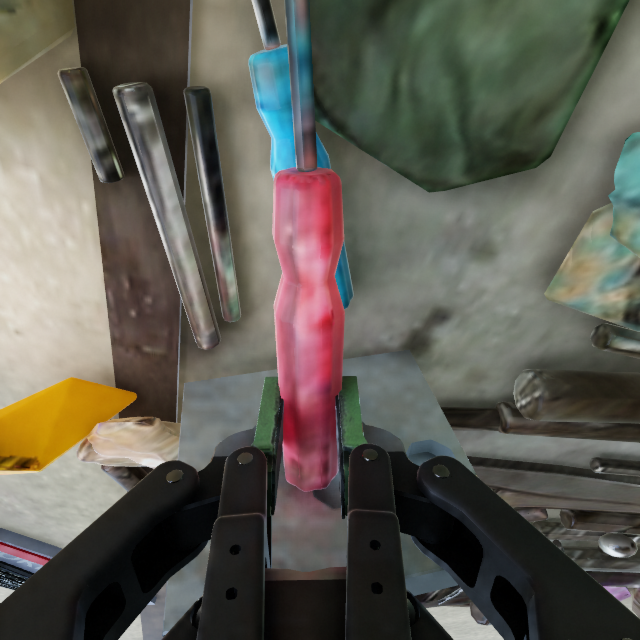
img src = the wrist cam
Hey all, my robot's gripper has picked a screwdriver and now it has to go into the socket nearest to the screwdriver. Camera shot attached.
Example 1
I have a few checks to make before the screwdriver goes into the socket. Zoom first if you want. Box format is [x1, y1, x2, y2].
[180, 320, 470, 610]
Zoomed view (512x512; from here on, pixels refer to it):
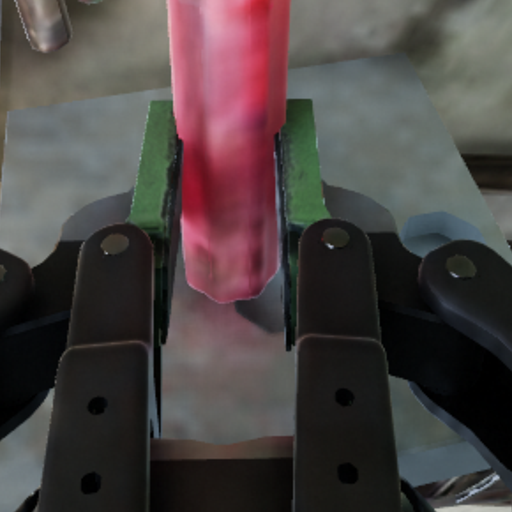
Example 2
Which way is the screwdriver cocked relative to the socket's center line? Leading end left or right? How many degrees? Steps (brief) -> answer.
Leading end at [231, 266]
50 mm back along its center line: [227, 107]
If it were straight, that would be at [224, 132]
The difference has a component of 1.4 px right
At about 4.88 px/mm, that's 1.4 / 4.88 = 0.3 mm
Its rear end leans asin(0.3 / 50) = 0° that way
Final answer: 0 deg
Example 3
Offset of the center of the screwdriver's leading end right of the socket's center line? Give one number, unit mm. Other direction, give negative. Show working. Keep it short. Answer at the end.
Leading end at [231, 266], socket at [278, 284]
Gap along the axis ≈ 7.8 mm
Pushed straight in, it lands at [232, 283]
Its miss has a component of 46.8 px left
Scale that way ≈ 3.97 px/mm
Offset = 46.8 / 3.97 = 11.8 mm
Final answer: -11.8
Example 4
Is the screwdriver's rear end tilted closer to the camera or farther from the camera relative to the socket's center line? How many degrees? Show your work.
Leading end at [231, 266]
50 mm back along its center line: [227, 107]
If it were straight, that would be at [224, 132]
The difference has a component of 27.0 px farther from the camera
At about 3.72 px/mm, that's 27.0 / 3.72 = 7.3 mm
Its rear end leans asin(7.3 / 50) = 8° that way, so its leading end points closer to the camera
Final answer: Farther, 8 deg
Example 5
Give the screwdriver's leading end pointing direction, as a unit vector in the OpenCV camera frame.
[0.01, 0.86, 0.51]
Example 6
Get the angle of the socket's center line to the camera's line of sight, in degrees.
29 deg
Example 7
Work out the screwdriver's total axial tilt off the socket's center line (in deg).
8 deg
